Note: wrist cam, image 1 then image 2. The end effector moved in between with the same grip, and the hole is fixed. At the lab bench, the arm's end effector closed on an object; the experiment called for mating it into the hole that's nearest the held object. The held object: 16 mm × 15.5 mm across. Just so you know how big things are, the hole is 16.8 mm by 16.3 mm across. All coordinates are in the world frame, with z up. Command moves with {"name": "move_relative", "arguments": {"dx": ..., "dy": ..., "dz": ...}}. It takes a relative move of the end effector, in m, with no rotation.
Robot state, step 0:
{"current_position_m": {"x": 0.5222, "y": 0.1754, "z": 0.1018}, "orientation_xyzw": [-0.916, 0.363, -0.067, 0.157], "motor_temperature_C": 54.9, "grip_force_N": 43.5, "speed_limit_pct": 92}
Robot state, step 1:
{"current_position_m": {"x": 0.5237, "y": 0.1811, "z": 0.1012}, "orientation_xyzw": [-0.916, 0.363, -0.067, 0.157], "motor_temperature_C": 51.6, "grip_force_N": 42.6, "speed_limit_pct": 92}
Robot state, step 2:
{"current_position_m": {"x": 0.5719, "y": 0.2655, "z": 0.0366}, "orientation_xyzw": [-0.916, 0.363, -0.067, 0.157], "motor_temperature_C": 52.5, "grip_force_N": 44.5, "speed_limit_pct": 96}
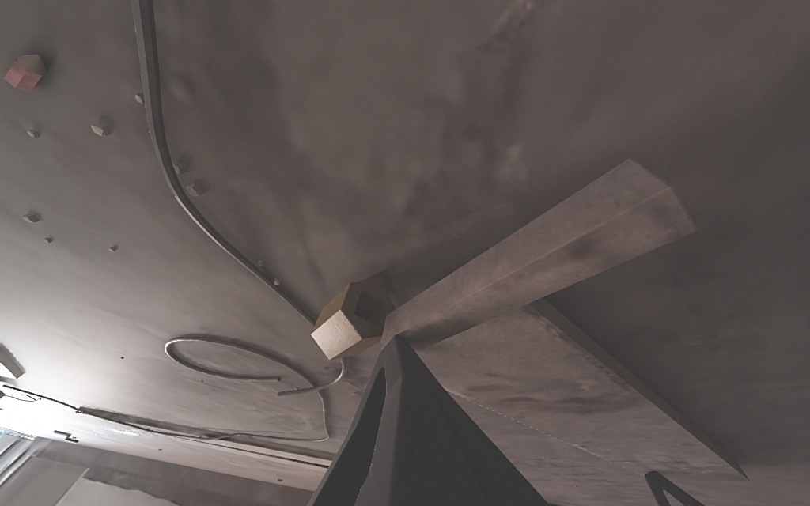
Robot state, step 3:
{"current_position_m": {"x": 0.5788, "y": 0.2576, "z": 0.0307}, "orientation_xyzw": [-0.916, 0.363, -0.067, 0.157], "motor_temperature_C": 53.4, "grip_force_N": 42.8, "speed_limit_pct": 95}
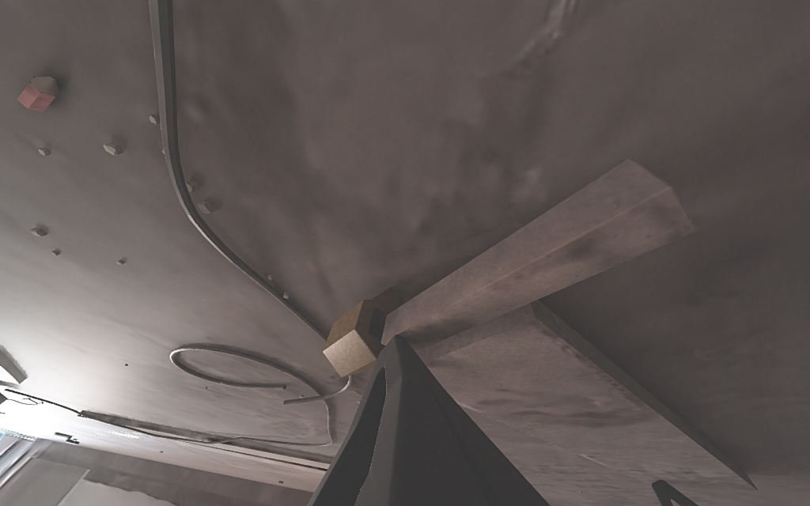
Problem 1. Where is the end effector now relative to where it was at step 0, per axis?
{"x": 0.0566, "y": 0.0822, "z": -0.0711}
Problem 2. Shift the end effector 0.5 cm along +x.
{"name": "move_relative", "arguments": {"dx": 0.0050, "dy": 0.0000, "dz": 0.0000}}
